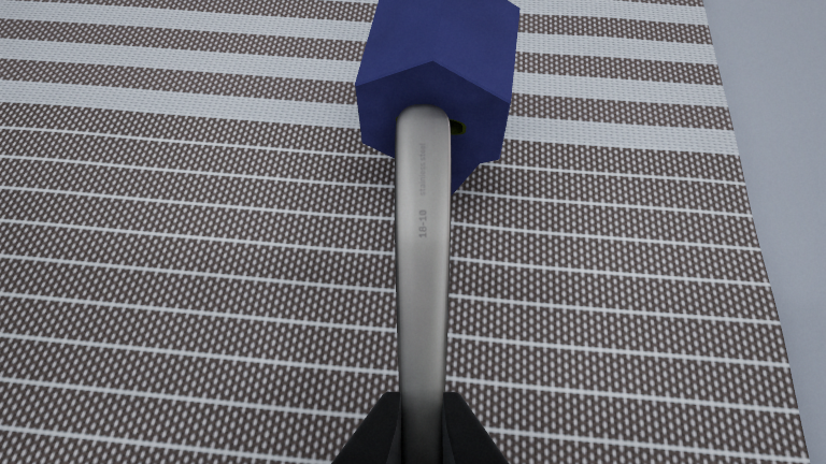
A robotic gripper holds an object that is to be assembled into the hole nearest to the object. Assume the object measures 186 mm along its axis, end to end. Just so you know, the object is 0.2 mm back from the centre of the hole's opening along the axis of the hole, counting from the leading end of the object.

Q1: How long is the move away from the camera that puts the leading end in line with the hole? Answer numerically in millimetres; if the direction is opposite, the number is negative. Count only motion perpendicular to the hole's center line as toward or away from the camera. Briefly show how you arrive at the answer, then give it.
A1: Leading end at (423, 105), hole at (430, 124)
Gap along the axis ≈ 0.2 mm
Pushed straight in, it lands at (423, 104)
Its miss has a component of 18.6 px closer to the camera
Scale that way ≈ 2.7 px/mm
Offset = 18.6 / 2.7 = 6.9 mm
Answer: 6.9

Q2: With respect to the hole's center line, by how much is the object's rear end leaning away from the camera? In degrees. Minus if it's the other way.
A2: 5

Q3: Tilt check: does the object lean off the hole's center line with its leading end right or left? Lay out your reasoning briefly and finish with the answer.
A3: Leading end at (423, 105)
50 mm back along its center line: (422, 297)
If it were straight, that would be at (386, 285)
The difference has a component of 37.2 px right
At about 4.84 px/mm, that's 37.2 / 4.84 = 7.7 mm
Its rear end leans asin(7.7 / 50) = 9° that way, so its leading end points left
Answer: left

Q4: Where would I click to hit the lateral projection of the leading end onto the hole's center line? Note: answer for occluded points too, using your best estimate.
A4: (430, 125)
